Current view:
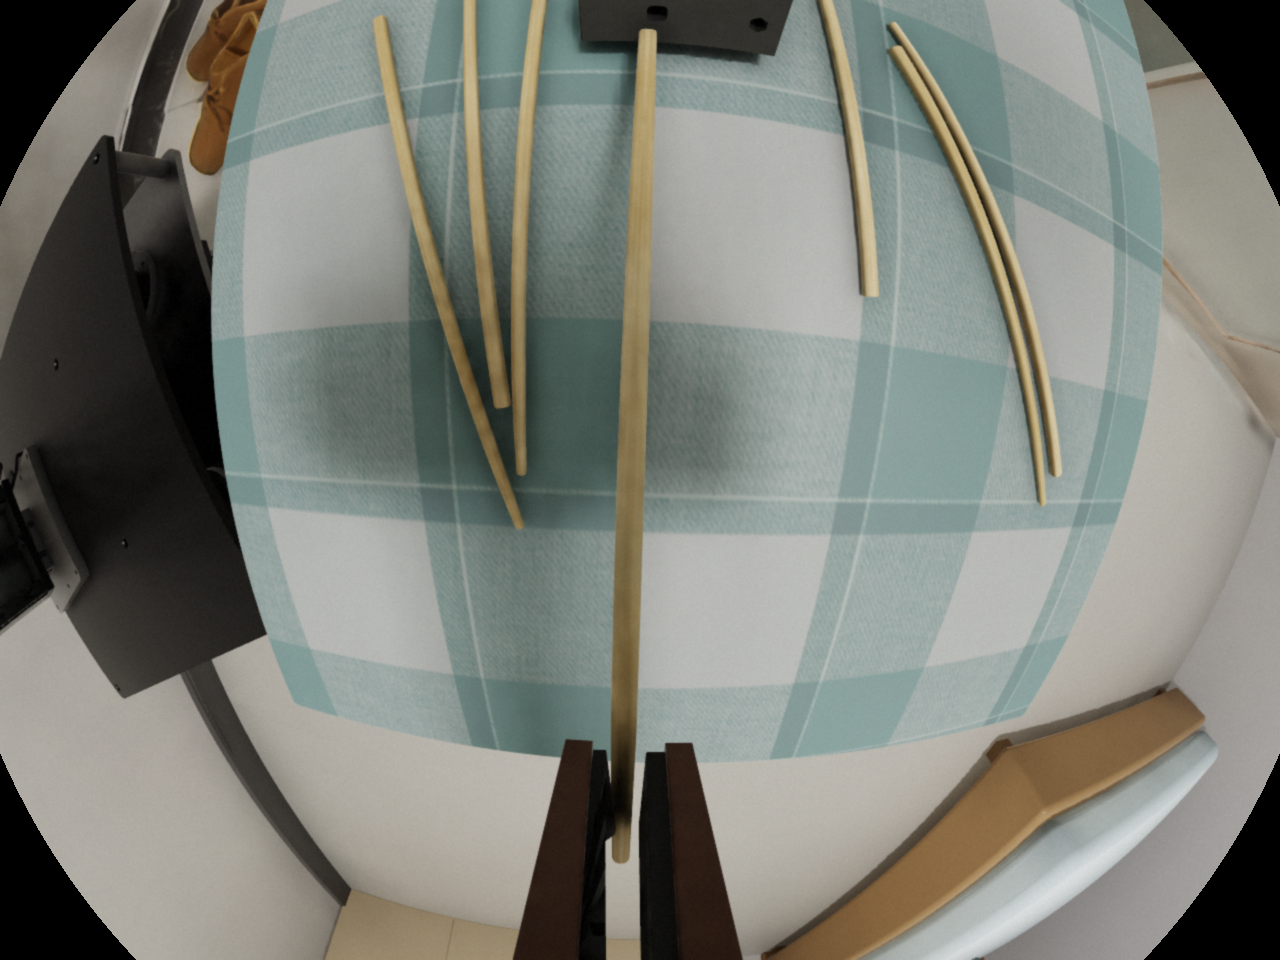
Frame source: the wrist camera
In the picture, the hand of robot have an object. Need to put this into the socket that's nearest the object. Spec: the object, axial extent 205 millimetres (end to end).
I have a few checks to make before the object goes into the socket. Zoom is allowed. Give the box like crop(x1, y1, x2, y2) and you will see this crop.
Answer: crop(600, 0, 700, 100)
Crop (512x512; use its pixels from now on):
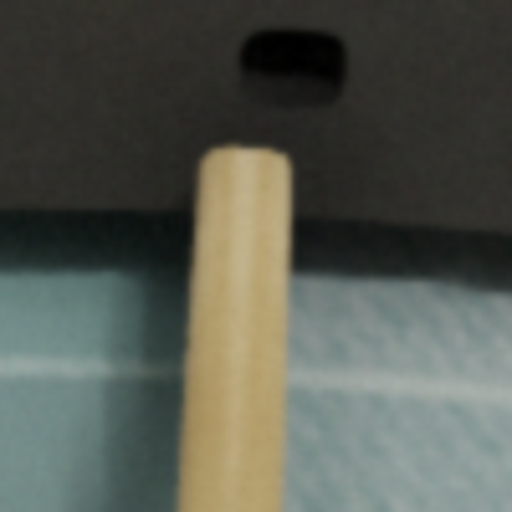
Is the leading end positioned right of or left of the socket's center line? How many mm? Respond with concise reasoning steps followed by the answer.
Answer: Leading end at [244, 177], socket at [292, 69]
Gap along the axis ≈ 5.3 mm
Pushed straight in, it lands at [246, 134]
Its miss has a component of 44.1 px left
Scale that way ≈ 17.54 px/mm
Offset = 44.1 / 17.54 = 2.5 mm
So: 2.5 mm left
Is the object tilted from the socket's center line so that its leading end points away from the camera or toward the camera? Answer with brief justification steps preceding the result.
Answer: Leading end at [244, 177]
30 mm back along its center line: [232, 452]
If it were straight, that would be at [231, 471]
The difference has a component of 18.7 px toward the camera
At about 13.89 px/mm, that's 18.7 / 13.89 = 1.3 mm
Its back end leans asin(1.3 / 30) = 2° that way, so its leading end points away from the camera
So: away
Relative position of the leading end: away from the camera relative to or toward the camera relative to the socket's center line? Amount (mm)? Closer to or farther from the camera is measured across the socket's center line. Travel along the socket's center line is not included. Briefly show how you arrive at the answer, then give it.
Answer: Leading end at [244, 177], socket at [292, 69]
Gap along the axis ≈ 5.3 mm
Pushed straight in, it lands at [246, 134]
Its miss has a component of 67.1 px away from the camera
Scale that way ≈ 12.81 px/mm
Offset = 67.1 / 12.81 = 5.2 mm
So: 5.2 mm away
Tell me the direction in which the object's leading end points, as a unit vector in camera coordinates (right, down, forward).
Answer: [0.03, -0.99, 0.11]
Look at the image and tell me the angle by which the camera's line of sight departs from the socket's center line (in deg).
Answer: 30
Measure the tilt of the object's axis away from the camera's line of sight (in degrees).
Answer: 30
